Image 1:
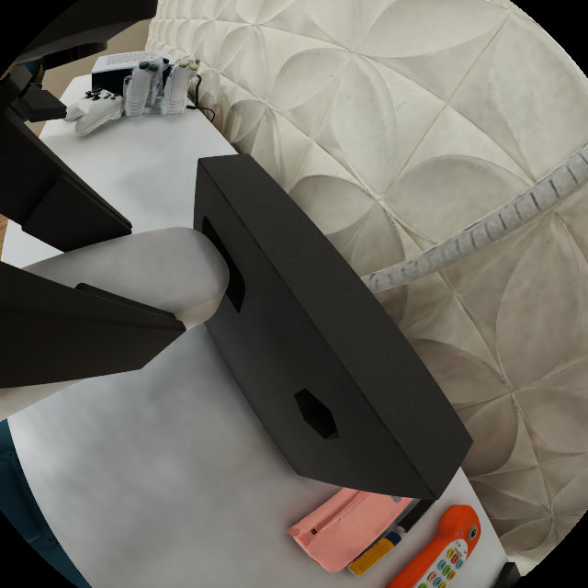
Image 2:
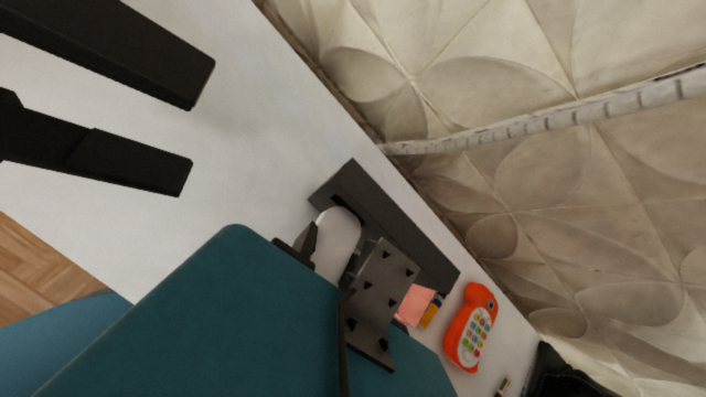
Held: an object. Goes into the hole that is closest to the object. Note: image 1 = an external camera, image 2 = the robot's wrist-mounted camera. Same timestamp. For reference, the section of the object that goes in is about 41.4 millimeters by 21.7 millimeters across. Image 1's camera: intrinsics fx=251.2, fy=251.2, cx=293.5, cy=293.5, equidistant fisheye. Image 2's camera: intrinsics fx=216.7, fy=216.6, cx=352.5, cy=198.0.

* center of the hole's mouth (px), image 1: (219, 262)
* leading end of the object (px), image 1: (213, 263)
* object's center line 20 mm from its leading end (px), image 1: (175, 275)
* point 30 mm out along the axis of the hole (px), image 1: (157, 283)
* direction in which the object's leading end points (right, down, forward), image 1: [0.61, -0.31, 0.73]
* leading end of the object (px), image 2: (347, 213)
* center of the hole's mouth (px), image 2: (348, 211)
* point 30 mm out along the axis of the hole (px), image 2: (329, 234)
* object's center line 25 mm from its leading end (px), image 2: (335, 234)
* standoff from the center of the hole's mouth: 2.8 mm
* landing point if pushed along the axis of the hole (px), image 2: (348, 211)
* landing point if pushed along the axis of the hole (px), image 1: (219, 261)

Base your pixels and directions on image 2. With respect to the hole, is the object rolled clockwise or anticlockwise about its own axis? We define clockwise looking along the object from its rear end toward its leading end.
clockwise

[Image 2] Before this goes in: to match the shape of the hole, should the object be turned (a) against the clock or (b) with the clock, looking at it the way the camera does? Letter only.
a

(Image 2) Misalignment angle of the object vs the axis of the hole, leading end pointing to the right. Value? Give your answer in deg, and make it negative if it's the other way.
-11

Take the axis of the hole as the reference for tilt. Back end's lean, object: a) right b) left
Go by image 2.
a

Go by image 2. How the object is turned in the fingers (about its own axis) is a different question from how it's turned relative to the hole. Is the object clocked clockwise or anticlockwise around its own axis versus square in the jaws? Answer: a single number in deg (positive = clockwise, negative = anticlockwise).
-1

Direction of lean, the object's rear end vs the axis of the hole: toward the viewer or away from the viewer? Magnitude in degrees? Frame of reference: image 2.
11° toward

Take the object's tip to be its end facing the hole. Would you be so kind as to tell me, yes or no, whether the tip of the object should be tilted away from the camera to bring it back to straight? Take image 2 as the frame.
No

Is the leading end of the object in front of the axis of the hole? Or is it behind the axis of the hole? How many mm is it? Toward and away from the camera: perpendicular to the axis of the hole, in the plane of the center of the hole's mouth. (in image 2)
0.3 mm in front

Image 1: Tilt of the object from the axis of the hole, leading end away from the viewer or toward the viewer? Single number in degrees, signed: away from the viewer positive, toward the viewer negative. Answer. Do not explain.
15

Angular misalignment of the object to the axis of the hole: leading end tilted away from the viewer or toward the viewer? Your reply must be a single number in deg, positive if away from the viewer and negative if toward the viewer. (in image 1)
15
